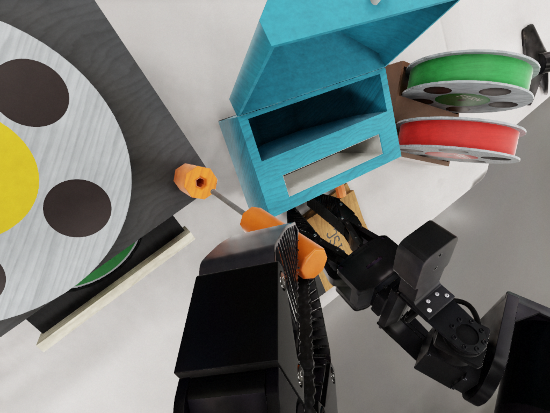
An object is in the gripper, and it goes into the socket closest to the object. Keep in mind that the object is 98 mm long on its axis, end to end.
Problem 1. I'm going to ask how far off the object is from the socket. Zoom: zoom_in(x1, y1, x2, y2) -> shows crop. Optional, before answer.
zoom_in(160, 150, 260, 250)
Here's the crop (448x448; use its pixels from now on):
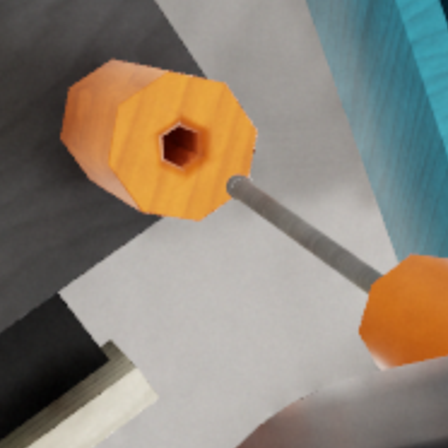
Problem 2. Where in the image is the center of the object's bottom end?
(233, 183)
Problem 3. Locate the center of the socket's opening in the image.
(184, 147)
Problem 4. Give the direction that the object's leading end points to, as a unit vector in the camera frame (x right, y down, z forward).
[-0.57, -0.34, 0.74]
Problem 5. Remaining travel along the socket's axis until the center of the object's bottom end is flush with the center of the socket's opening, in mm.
Can't tell exactly when looking along the axis: probably 3 to 27 mm. A look from the side would settle it.
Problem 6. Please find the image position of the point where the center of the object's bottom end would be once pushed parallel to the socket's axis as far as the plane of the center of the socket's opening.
(193, 165)
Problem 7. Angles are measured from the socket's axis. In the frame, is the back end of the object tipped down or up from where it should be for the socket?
down
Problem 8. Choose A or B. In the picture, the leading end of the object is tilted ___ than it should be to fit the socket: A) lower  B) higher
B
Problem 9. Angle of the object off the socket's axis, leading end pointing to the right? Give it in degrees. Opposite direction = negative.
-9.7
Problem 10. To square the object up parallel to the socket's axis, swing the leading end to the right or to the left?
right
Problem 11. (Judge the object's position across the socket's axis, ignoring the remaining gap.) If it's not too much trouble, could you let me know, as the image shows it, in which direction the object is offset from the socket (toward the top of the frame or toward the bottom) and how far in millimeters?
Toward the bottom of the frame, 2.9 mm
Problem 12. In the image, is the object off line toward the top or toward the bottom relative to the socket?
Toward the bottom
